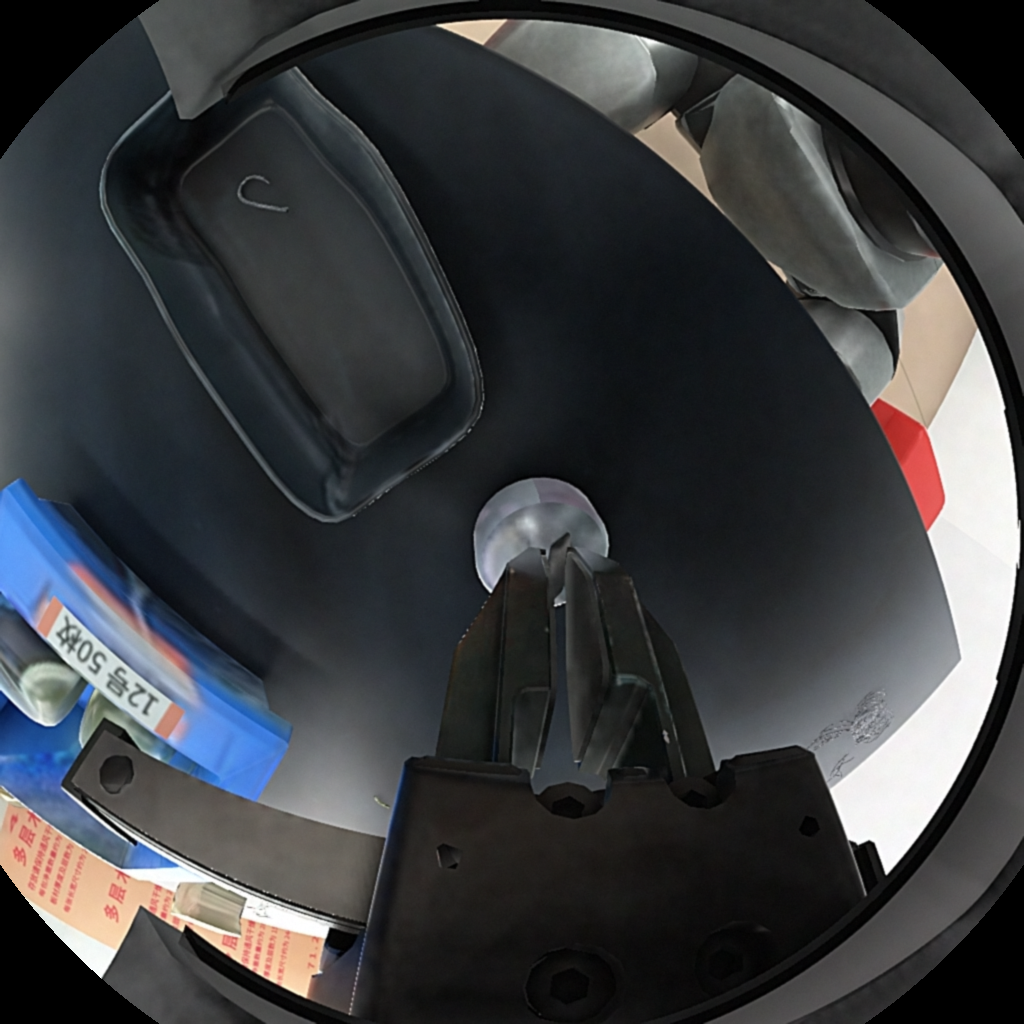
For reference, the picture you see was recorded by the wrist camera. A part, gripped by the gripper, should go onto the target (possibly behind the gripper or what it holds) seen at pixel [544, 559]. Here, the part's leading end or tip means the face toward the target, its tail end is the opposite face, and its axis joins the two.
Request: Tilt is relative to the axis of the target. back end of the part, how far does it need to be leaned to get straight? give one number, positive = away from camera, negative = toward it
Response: +21°
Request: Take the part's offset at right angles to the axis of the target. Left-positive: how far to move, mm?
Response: 2.6 mm
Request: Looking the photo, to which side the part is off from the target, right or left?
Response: Right
